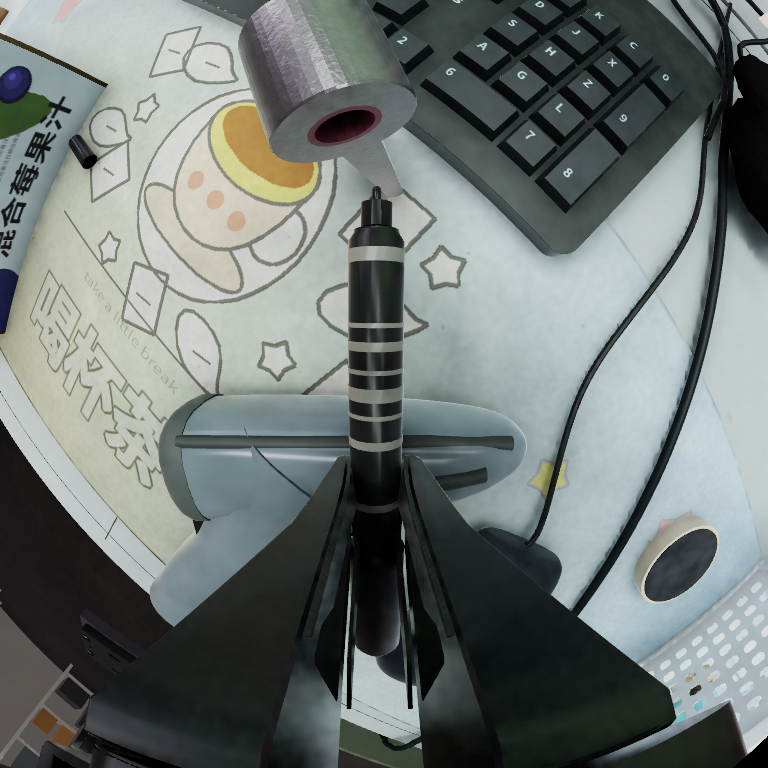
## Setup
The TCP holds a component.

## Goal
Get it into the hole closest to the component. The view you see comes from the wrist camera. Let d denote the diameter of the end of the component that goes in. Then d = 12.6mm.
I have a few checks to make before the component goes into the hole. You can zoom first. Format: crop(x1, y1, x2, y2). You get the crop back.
crop(190, 0, 580, 390)
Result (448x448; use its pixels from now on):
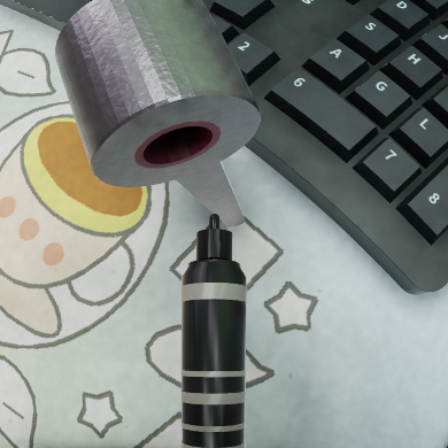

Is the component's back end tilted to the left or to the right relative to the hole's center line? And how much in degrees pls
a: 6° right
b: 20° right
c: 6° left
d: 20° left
d

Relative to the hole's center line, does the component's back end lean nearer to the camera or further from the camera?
Nearer

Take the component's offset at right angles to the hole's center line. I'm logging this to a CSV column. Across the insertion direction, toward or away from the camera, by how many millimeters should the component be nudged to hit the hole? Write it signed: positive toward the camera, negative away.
8.0

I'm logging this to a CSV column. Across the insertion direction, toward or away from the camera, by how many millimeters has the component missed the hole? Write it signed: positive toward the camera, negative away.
-8.0

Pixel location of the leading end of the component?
(214,213)

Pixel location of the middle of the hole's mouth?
(178,145)

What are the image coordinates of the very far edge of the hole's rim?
(183,159)

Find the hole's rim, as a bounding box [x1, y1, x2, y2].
[143, 126, 212, 164]

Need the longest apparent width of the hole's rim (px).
73 px

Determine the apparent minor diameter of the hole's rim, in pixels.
31 px

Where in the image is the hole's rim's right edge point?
(212,133)

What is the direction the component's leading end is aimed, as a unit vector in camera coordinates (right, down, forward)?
[0.01, -0.98, -0.21]

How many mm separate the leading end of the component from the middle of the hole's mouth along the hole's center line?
13.1 mm

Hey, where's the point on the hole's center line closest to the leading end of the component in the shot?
(201,205)

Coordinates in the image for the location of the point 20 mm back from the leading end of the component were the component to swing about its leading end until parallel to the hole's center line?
(249,306)

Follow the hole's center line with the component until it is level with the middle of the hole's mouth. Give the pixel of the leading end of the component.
(193,158)
